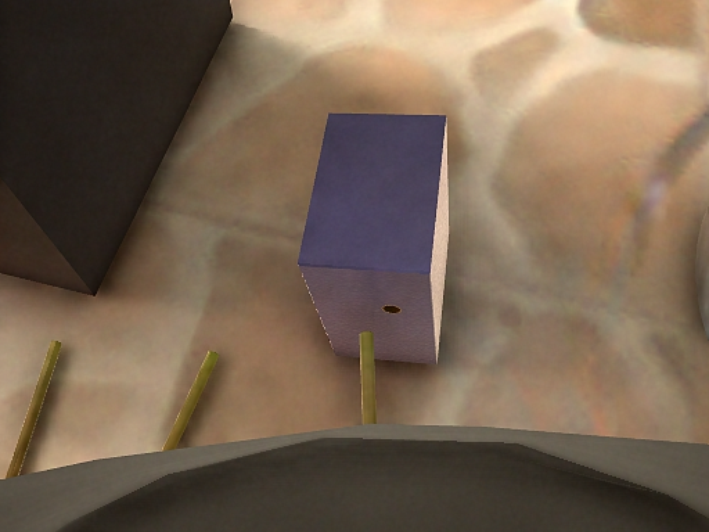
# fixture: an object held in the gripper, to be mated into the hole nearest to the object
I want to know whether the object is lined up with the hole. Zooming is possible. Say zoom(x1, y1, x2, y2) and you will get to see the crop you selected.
zoom(290, 250, 480, 440)
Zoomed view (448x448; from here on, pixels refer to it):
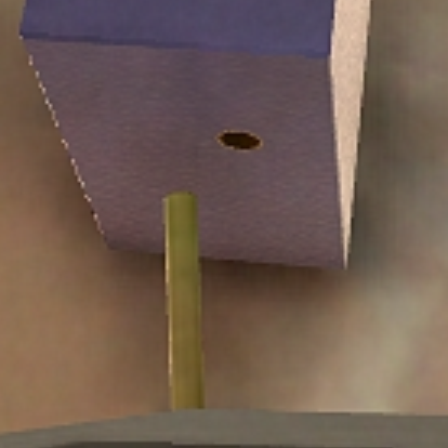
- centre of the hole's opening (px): [239, 140]
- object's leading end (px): [180, 197]
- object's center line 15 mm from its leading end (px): [183, 320]
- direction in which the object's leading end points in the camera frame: [-0.01, -0.88, 0.47]
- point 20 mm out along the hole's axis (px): [218, 303]
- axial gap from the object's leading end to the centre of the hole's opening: 6.0 mm
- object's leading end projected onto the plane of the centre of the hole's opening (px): [187, 151]
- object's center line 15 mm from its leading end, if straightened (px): [163, 318]
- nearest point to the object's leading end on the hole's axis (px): [233, 187]
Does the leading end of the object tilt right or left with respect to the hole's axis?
left
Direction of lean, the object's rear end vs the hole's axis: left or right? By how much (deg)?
9° right
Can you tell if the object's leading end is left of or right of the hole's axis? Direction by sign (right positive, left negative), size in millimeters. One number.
-5.9
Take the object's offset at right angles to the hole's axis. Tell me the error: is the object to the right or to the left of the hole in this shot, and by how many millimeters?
To the left, 5.9 millimeters
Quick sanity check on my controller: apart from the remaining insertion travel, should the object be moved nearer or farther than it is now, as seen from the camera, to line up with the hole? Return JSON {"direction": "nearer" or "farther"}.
{"direction": "nearer"}
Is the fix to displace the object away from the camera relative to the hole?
No
